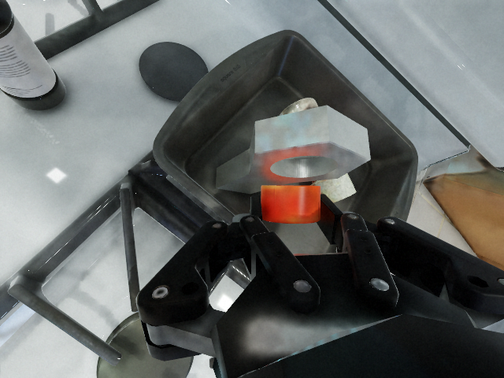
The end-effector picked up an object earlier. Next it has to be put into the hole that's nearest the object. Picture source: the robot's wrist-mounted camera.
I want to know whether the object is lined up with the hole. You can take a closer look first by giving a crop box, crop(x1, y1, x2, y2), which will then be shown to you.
crop(200, 100, 370, 270)
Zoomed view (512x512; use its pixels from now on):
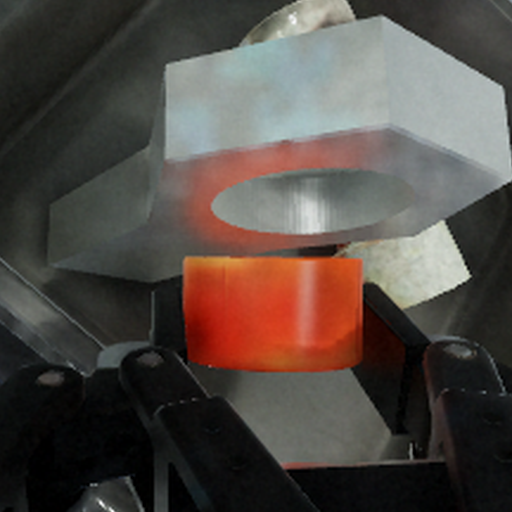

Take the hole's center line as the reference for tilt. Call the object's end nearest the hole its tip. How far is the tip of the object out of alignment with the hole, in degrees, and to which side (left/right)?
2.5 degrees, right

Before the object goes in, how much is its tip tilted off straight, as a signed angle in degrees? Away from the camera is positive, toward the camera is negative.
-14.5°

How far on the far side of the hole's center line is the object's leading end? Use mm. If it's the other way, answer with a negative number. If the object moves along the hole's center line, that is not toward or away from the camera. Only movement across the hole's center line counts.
14.8

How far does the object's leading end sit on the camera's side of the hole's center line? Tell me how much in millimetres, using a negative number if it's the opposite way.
-14.8

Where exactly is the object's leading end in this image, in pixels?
(271, 257)

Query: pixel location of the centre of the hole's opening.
(310, 205)

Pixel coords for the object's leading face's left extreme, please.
(185, 256)

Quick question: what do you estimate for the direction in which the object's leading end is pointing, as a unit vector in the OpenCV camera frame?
[0.01, -1.00, -0.02]

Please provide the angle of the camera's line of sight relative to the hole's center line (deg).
71.3

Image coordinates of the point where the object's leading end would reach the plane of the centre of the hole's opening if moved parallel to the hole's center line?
(270, 226)

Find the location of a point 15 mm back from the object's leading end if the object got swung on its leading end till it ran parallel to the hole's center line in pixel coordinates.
(273, 318)
